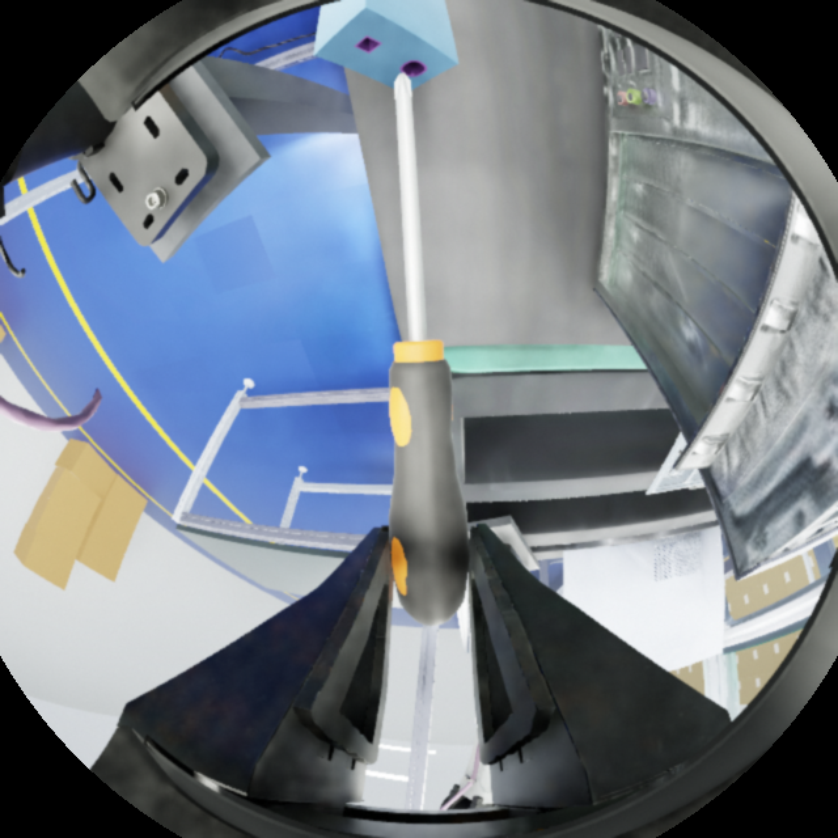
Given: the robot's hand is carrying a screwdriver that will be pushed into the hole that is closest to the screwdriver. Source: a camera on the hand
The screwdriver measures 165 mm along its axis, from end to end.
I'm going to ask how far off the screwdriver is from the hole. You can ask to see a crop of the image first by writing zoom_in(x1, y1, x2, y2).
zoom_in(330, 0, 470, 140)
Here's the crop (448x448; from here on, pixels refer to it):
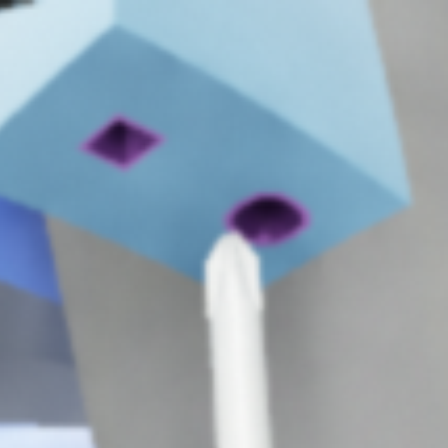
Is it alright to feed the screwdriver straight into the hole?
No. Move the screwdriver 3.3 mm to the right. Then guide it straight in.
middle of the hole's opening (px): (267, 219)
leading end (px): (230, 237)
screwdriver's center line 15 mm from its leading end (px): (237, 349)
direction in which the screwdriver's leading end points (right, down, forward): [-0.06, -0.97, -0.25]
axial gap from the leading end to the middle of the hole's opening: 2.1 mm
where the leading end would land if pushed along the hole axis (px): (229, 224)
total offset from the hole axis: 3.3 mm
